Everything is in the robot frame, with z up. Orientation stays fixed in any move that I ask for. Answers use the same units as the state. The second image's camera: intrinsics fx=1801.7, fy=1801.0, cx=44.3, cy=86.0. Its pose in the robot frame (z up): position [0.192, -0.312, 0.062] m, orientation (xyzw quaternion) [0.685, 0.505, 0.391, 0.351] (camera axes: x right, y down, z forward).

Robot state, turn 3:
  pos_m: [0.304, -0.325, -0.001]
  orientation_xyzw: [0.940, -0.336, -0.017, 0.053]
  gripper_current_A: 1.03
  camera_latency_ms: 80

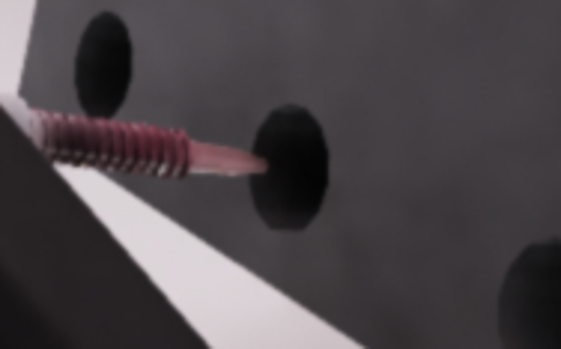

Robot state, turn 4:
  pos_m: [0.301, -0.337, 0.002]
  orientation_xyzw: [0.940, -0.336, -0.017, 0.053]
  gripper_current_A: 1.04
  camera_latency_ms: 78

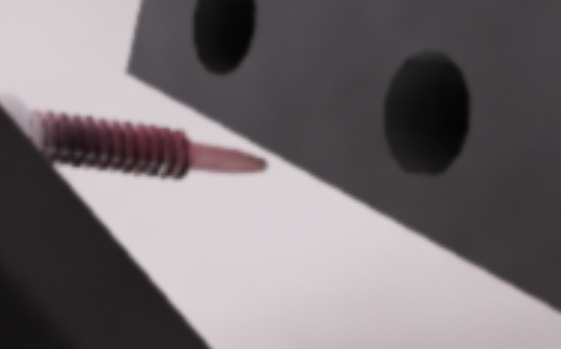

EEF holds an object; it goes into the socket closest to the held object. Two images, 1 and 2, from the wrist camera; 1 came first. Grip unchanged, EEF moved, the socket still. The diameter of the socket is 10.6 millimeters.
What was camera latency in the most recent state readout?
78 ms

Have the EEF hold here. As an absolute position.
[0.301, -0.337, 0.002]
